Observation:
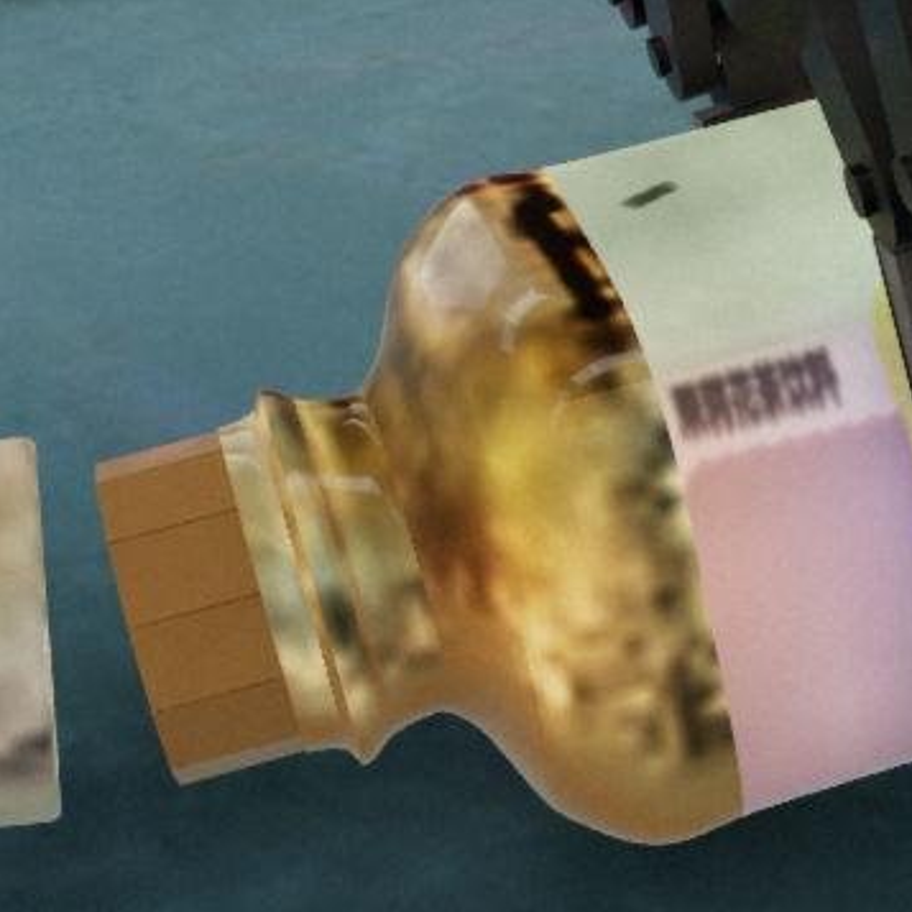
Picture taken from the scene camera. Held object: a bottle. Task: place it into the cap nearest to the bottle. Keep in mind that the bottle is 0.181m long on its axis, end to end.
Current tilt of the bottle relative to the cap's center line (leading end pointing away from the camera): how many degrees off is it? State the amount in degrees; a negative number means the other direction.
5
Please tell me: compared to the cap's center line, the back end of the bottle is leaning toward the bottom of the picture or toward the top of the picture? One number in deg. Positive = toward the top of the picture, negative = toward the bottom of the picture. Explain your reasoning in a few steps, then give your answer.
Leading end at (136, 624)
50 mm back along its center line: (588, 496)
If it were straight, that would be at (598, 584)
The difference has a component of 88.2 px toward the top of the picture
At about 9.31 px/mm, that's 88.2 / 9.31 = 9.5 mm
Its back end leans asin(9.5 / 50) = 11° that way, so its leading end points toward the bottom of the picture
Answer: 11
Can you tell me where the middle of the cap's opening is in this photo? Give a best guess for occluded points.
(48, 628)
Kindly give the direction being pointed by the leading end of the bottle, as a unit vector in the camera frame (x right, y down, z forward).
[-0.96, 0.27, -0.08]
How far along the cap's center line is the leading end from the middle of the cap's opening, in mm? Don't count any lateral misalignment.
9.2 mm
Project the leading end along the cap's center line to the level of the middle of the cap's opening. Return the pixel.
(48, 632)
